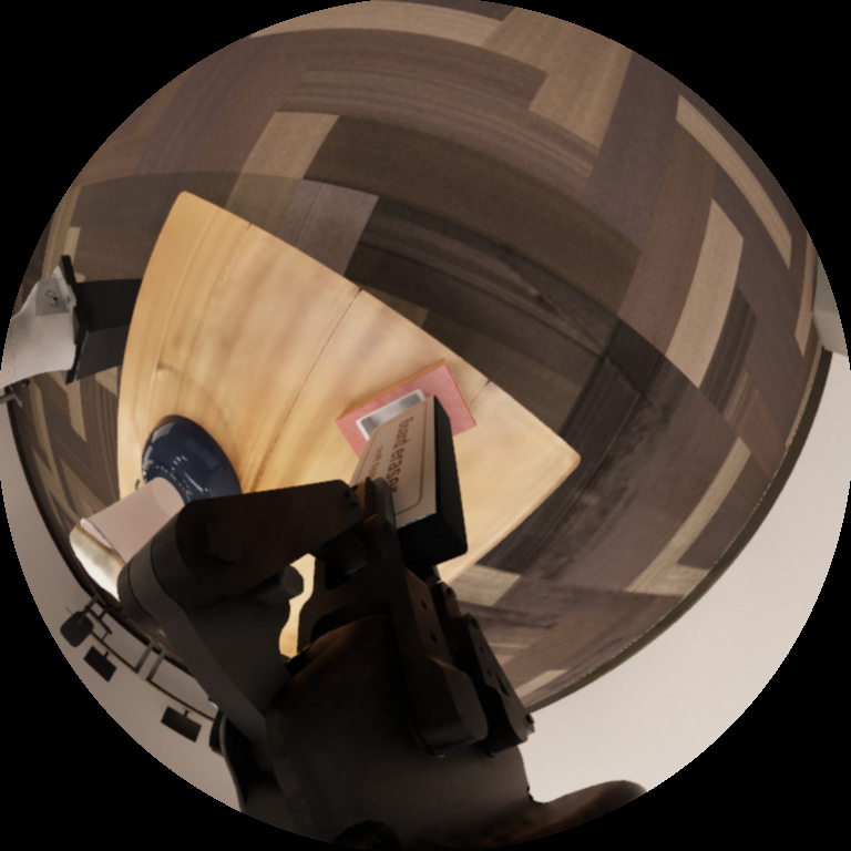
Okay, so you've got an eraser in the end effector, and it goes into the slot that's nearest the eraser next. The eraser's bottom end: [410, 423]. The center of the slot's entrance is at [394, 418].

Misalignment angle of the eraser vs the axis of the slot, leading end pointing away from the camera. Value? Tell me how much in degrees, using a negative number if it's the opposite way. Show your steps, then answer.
If it were straight, the eraser would be seen about 21° from end-on
It's seen about 23° from end-on
Its tail end leans 23 - 21 = 2° further from the camera, so its leading end points nearer to the camera
Answer: -2
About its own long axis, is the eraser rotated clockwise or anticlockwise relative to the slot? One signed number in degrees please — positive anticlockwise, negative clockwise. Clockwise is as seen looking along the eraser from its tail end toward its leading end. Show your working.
Across its leading end, its midline runs from [380, 440] to [442, 406]
Matched to the slot, that would run from [379, 438] to [443, 408]
So it's rolled about 4° anticlockwise
Answer: 4
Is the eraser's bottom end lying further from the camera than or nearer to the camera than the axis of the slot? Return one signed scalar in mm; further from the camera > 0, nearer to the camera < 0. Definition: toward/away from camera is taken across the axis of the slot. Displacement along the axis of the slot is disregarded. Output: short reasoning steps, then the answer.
Leading end at [410, 423], slot at [394, 418]
Gap along the axis ≈ 30.6 mm
Pushed straight in, it lands at [413, 411]
Its miss has a component of 12.5 px nearer to the camera
Scale that way ≈ 1.08 px/mm
Offset = 12.5 / 1.08 = 11.6 mm
Answer: -11.6
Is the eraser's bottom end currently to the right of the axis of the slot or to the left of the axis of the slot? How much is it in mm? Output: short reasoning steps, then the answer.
Leading end at [410, 423], slot at [394, 418]
Gap along the axis ≈ 30.6 mm
Pushed straight in, it lands at [413, 411]
Its miss has a component of 16.5 px to the right
Scale that way ≈ 1.15 px/mm
Offset = 16.5 / 1.15 = 14.3 mm
Answer: right, 14.3 mm
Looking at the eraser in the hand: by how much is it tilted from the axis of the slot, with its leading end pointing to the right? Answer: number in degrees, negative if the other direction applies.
0
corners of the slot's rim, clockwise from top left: [359, 420], [416, 392], [429, 416], [373, 443]
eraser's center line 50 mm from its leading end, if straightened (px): [405, 453]
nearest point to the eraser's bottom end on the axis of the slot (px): [389, 432]
